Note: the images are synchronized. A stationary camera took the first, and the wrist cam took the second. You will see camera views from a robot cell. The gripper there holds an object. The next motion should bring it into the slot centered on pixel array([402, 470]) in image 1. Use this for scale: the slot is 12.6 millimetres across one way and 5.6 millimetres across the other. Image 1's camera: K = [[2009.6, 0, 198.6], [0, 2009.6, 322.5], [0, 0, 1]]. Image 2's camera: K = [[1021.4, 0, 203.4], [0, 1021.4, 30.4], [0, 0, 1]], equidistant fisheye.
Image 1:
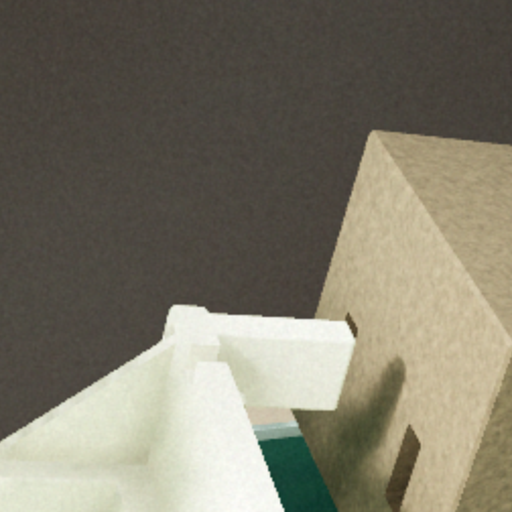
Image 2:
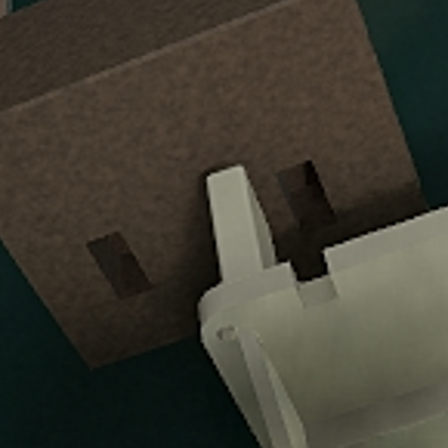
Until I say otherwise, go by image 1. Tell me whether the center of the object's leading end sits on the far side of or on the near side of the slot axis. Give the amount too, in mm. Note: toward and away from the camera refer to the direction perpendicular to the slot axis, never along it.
Far side, 0.1 mm
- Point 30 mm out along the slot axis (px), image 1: [196, 459]
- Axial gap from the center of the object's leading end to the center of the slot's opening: 9.9 mm
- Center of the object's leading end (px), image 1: [341, 366]
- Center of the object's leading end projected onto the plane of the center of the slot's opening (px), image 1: [408, 371]
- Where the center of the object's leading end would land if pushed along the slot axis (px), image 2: [229, 158]
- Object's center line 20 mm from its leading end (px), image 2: [258, 310]
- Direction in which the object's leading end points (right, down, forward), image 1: [0.96, 0.06, 0.28]
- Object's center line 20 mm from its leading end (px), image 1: [202, 359]
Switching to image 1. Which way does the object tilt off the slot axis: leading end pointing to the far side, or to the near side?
Near side
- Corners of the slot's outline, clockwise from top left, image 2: [274, 173], [311, 159], [337, 222], [302, 235]
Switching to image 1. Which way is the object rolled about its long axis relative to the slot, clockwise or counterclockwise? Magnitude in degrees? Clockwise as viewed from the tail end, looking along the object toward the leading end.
Clockwise, 2°
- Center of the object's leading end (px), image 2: [237, 201]
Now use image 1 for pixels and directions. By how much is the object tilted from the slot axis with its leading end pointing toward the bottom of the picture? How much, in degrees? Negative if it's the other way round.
-1
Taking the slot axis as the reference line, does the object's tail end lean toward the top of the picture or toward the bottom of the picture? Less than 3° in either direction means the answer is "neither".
neither
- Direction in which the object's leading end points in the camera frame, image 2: [-0.09, -0.50, 0.86]
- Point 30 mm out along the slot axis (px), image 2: [349, 345]
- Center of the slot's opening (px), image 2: [306, 198]
